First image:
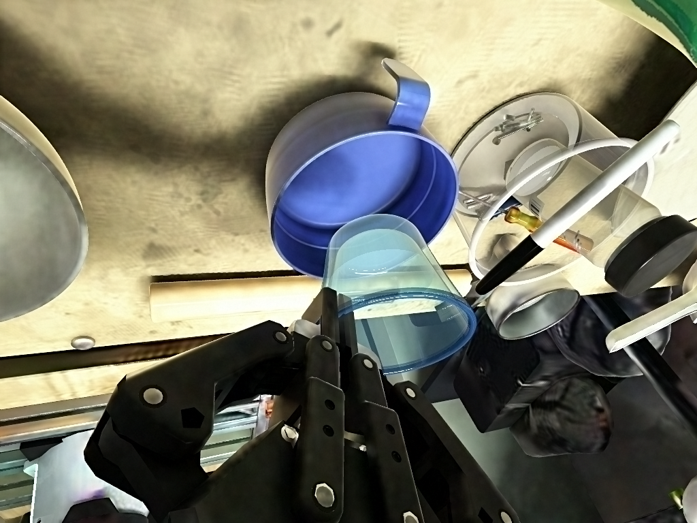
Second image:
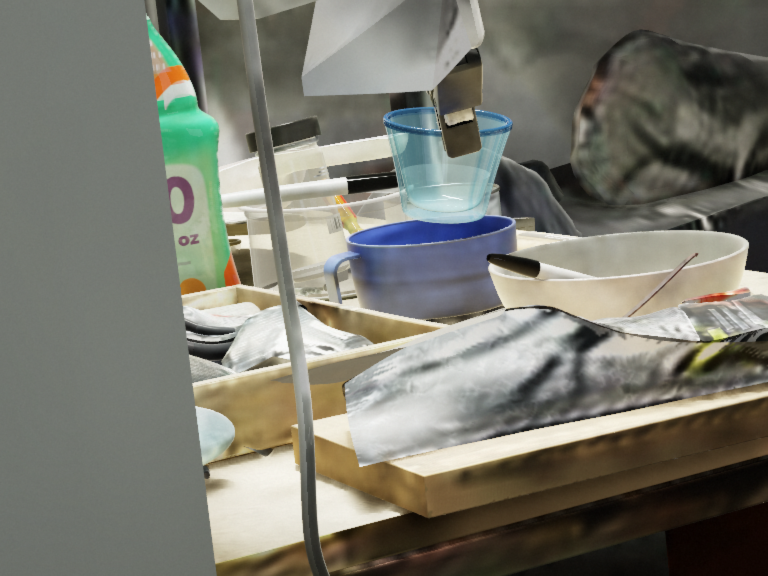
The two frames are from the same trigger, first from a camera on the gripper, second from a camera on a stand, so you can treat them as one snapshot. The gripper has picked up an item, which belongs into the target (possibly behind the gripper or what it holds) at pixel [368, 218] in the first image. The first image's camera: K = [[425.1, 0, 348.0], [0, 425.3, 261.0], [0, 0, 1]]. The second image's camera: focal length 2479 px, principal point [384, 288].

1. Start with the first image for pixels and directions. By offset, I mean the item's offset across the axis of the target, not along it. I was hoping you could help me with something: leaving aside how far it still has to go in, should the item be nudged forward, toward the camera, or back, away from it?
forward
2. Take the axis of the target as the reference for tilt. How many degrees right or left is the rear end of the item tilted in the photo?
9° left.
